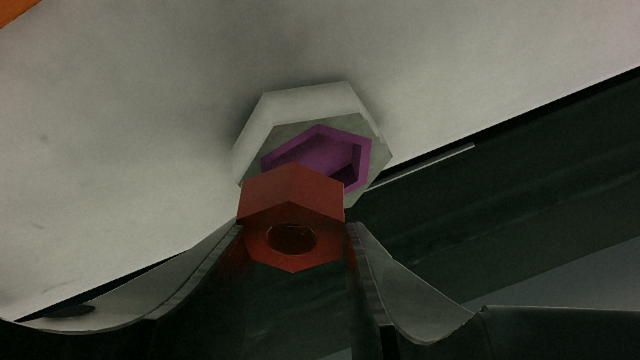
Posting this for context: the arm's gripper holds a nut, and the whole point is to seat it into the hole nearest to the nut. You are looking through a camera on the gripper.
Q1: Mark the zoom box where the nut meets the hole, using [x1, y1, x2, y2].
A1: [120, 30, 400, 310]
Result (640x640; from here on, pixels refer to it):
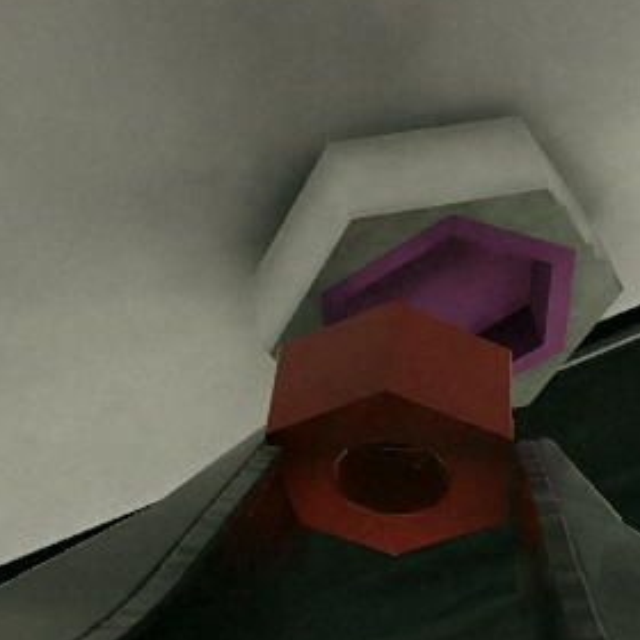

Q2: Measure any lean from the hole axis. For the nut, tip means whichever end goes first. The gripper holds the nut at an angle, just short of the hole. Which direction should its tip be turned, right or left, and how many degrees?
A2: Left, 15 degrees

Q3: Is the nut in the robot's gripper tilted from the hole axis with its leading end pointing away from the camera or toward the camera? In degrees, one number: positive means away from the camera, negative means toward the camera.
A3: +4

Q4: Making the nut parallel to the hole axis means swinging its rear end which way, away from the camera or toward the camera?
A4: away

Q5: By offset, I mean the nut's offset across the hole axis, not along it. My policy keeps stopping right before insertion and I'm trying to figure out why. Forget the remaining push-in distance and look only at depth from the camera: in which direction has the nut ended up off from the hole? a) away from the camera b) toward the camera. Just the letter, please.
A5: b

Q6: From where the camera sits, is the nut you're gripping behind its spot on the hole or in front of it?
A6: In front

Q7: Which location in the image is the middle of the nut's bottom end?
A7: (397, 390)

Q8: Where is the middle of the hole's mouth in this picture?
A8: (450, 322)

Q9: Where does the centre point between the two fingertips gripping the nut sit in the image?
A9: (395, 418)

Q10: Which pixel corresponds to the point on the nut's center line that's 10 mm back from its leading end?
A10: (392, 453)

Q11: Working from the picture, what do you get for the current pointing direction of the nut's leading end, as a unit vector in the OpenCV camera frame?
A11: [0.02, -0.73, 0.69]

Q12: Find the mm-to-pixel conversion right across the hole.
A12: 7.2

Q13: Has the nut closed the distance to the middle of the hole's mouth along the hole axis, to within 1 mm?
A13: no

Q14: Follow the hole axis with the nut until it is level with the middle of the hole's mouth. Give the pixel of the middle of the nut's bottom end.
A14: (374, 307)

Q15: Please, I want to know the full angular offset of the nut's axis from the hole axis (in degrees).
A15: 15 degrees
